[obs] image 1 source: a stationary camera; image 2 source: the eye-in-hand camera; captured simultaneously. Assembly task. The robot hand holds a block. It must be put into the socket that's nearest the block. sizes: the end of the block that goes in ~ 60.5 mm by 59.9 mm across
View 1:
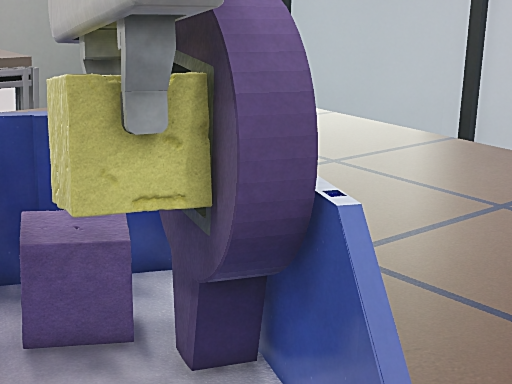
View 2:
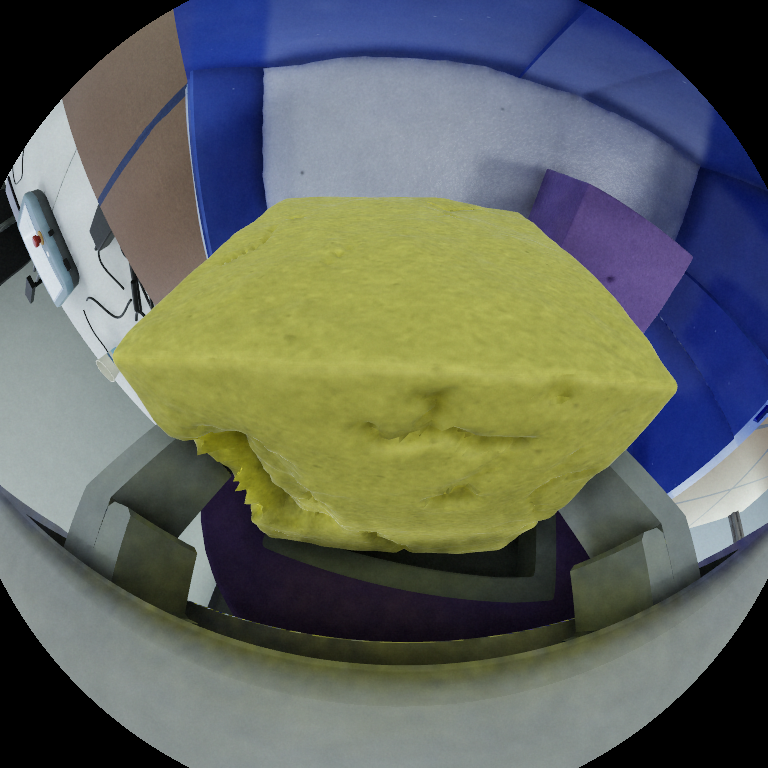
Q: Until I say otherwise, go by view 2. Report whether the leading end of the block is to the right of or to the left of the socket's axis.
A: Left
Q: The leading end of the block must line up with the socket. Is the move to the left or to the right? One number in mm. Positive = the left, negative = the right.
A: -13.0
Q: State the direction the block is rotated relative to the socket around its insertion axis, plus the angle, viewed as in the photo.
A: counterclockwise, 10°
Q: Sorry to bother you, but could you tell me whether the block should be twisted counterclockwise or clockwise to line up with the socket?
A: Clockwise
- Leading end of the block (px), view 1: (191, 137)
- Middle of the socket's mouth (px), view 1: (185, 135)
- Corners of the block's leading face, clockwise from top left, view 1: (171, 75), (209, 71), (213, 207), (175, 194)
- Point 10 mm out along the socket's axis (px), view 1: (165, 136)
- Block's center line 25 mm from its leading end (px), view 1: (139, 140)
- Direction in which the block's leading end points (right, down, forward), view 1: [0.93, -0.07, 0.36]
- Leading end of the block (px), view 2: (389, 452)
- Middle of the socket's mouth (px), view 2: (433, 456)
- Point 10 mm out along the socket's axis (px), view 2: (439, 438)
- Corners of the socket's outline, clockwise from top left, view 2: (359, 364), (527, 395), (534, 579), (289, 533)
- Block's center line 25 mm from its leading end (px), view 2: (394, 395)
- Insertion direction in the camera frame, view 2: [-0.02, 0.69, 0.72]
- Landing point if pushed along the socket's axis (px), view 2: (389, 454)
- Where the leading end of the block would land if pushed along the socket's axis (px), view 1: (193, 137)
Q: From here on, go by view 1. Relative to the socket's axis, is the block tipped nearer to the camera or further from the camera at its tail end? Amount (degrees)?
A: 0 degrees
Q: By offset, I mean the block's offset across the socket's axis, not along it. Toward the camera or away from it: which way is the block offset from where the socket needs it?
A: Toward
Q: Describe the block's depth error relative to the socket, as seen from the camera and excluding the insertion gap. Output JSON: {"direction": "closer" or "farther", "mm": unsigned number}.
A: {"direction": "closer", "mm": 13.1}
